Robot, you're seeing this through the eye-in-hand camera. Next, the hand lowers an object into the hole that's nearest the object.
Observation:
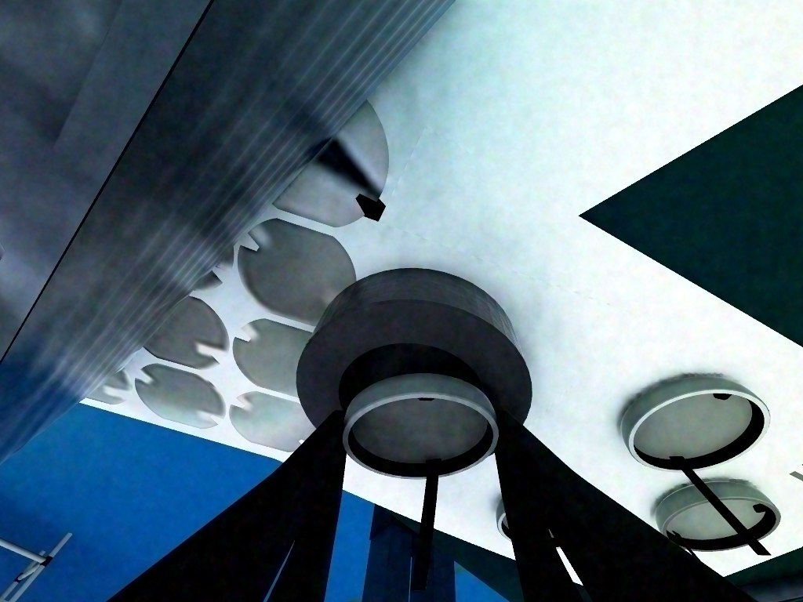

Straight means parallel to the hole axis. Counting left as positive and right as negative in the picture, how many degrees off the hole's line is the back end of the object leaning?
-6°
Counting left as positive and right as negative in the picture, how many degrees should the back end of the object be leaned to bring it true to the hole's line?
6°
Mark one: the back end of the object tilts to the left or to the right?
right
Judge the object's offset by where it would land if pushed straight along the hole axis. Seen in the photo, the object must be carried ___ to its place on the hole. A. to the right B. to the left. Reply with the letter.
B
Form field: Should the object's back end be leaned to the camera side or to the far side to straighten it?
The back end should be leaned 7° to the camera side.
